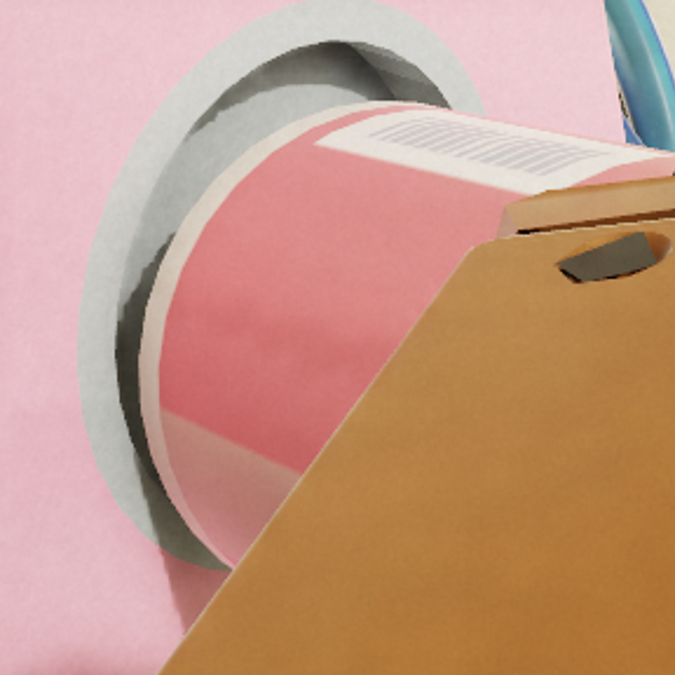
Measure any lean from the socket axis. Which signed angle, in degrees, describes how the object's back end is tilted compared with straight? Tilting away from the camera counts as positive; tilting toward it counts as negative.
-20°

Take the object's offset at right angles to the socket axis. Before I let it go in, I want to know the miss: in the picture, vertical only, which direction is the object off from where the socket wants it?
Down

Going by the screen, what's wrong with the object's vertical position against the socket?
It's low
